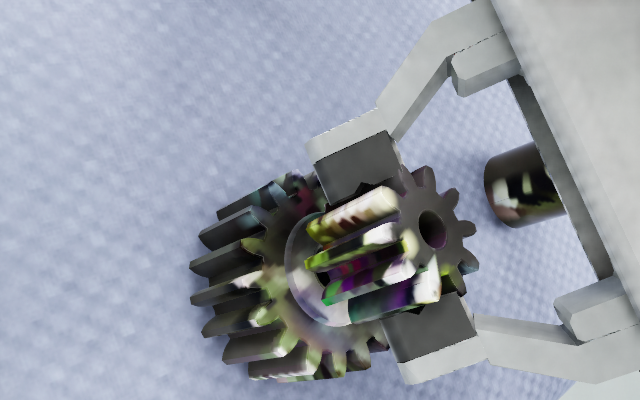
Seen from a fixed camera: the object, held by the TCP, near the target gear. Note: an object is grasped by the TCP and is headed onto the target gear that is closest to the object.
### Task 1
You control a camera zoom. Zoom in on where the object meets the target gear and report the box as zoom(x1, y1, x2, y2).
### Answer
zoom(230, 140, 480, 390)
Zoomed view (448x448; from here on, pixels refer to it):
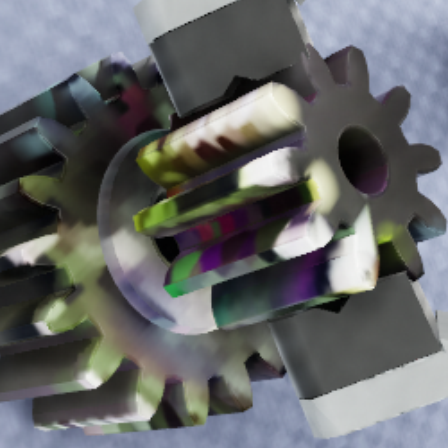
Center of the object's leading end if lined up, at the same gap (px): (207, 221)
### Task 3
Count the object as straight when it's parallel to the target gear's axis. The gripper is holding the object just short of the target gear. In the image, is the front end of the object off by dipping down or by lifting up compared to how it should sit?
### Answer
down
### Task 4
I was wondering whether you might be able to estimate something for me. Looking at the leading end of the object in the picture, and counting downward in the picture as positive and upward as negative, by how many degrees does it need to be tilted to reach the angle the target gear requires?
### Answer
-3.3°
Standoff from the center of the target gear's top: 3 mm
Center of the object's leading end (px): (222, 217)
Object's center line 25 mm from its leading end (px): (364, 160)
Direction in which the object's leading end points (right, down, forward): [-0.61, 0.33, 0.72]
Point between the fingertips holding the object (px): (219, 218)
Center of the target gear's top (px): (191, 226)
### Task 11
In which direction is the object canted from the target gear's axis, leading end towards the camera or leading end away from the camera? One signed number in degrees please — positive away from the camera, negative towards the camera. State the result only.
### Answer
-1.2
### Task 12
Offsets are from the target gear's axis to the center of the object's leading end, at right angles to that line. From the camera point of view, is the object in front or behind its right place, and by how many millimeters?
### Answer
Behind, 3 mm
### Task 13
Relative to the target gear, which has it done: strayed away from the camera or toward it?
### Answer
away
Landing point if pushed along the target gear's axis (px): (206, 221)
